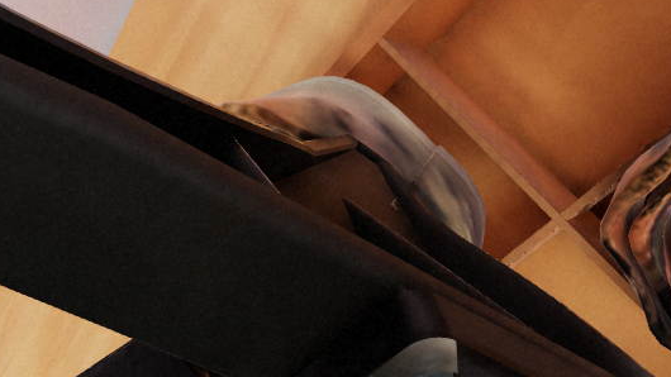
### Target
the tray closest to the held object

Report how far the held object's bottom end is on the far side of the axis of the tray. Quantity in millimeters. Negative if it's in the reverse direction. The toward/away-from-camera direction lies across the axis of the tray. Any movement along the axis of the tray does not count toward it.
0
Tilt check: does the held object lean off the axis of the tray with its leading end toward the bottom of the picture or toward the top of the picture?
up
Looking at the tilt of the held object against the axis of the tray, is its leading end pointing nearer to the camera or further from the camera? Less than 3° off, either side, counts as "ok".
further
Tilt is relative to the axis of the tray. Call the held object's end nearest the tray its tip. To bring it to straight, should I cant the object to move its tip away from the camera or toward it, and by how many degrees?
Tip toward the camera, 8°
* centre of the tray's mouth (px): (373, 201)
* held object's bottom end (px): (335, 207)
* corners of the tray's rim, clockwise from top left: (377, 41), (553, 219), (368, 364), (241, 188)
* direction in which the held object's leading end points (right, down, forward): [0.45, -0.16, 0.88]
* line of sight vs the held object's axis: 24°
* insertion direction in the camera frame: [0.62, 0.05, 0.78]
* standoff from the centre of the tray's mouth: 28 mm
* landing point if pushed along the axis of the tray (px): (371, 201)
